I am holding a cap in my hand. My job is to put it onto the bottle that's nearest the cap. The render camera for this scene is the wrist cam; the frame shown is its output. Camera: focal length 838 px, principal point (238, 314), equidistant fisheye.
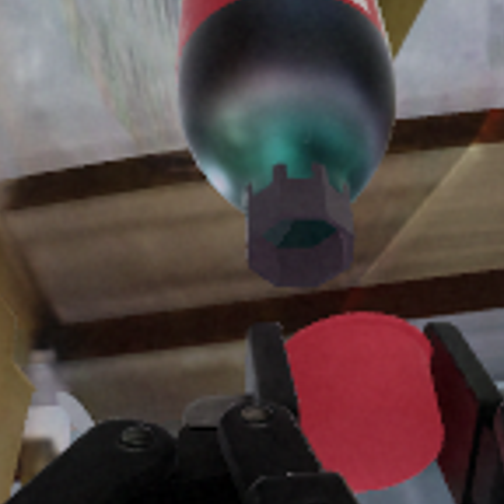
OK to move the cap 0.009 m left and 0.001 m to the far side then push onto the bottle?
Not yet. Tilt the cap's tail end 4 degrees to the far side, pivoting on its leading end. Then make that move, and slide it straight on.
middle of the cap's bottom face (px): (353, 367)
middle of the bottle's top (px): (300, 252)
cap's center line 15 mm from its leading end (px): (362, 427)
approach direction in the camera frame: [-0.02, -0.77, 0.63]
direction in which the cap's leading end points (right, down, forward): [-0.03, -0.72, 0.69]
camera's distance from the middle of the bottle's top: 19.1 cm
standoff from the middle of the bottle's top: 0.034 m
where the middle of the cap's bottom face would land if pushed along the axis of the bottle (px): (337, 247)
